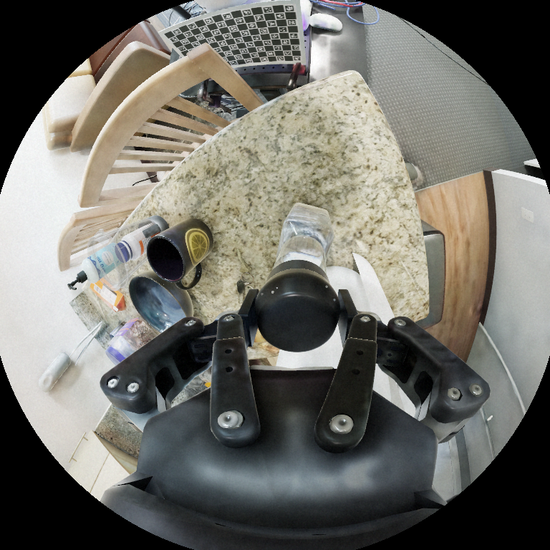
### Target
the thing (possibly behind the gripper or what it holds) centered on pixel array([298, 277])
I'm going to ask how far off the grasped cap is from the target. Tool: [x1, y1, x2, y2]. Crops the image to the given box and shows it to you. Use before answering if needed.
[250, 230, 370, 350]
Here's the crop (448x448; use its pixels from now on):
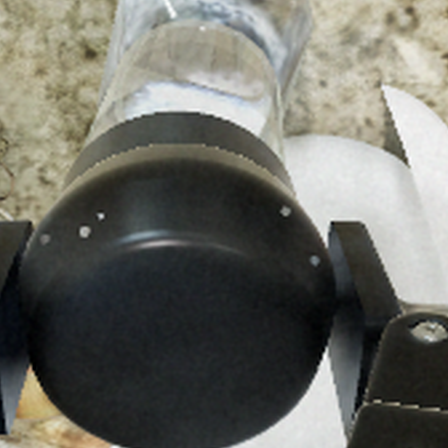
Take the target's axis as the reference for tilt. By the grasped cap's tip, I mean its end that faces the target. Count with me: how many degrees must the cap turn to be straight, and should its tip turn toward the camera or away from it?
5 degrees, toward the camera.
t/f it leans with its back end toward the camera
true
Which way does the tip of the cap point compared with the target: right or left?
Left
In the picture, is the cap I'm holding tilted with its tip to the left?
Yes
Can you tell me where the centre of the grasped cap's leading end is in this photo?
[177, 222]
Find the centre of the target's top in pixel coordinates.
[181, 177]
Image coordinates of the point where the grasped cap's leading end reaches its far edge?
[160, 316]
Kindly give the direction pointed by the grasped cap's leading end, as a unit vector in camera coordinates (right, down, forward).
[0.11, -0.44, 0.89]
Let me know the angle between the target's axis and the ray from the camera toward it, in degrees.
31
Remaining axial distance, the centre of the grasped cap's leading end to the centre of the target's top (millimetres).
16.4 mm
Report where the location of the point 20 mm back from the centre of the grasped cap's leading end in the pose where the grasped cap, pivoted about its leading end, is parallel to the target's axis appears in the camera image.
[166, 286]
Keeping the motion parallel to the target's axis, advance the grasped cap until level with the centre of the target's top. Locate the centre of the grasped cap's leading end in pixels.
[185, 179]
